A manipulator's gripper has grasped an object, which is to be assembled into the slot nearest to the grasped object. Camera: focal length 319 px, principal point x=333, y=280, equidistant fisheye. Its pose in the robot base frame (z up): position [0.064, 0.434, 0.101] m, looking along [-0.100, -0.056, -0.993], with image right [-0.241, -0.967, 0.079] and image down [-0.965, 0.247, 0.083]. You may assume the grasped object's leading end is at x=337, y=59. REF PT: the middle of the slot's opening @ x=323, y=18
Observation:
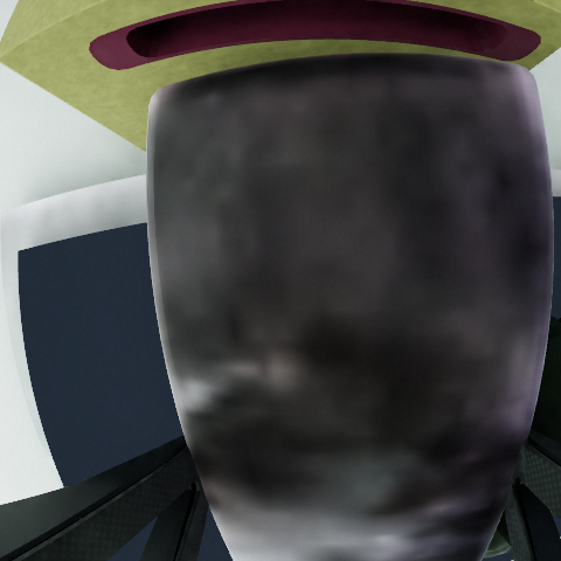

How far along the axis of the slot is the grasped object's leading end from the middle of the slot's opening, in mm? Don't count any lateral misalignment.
9.4 mm
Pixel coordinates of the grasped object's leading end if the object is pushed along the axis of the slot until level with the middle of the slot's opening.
x=334, y=23
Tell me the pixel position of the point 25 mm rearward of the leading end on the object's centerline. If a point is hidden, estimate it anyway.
x=345, y=188
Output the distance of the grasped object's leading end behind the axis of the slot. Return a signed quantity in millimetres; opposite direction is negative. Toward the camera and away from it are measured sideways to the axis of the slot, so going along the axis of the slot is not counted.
1.8
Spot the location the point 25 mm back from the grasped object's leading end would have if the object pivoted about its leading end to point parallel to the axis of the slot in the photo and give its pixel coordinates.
x=347, y=186
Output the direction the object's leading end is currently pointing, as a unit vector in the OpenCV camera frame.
[-0.05, -0.99, -0.15]
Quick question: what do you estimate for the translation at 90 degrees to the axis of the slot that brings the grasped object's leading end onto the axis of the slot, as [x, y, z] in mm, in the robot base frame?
[0.4, 2.3, 1.5]
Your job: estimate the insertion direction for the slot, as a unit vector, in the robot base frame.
[0.98, -0.18, 0.00]
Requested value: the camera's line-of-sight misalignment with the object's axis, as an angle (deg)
59
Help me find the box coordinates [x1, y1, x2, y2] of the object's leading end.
[149, 61, 531, 98]
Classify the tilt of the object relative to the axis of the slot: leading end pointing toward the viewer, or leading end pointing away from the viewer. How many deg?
4° toward
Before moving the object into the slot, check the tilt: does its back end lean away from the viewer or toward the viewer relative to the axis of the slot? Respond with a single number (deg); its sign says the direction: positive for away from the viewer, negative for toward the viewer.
4
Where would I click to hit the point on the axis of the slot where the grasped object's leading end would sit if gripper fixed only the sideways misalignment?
x=325, y=54
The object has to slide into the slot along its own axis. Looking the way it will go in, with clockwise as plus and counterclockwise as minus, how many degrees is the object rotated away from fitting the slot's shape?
-9°
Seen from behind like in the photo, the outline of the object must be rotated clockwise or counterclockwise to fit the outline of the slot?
clockwise
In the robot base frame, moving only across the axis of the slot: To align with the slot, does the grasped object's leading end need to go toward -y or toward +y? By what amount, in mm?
2.3 mm +y
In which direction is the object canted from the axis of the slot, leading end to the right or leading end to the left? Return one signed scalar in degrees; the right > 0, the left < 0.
1
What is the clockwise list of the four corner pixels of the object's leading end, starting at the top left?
x=149, y=86, x=531, y=61, x=514, y=77, x=169, y=98
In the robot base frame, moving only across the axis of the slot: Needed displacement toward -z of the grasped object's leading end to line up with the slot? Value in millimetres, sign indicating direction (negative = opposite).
-1.5
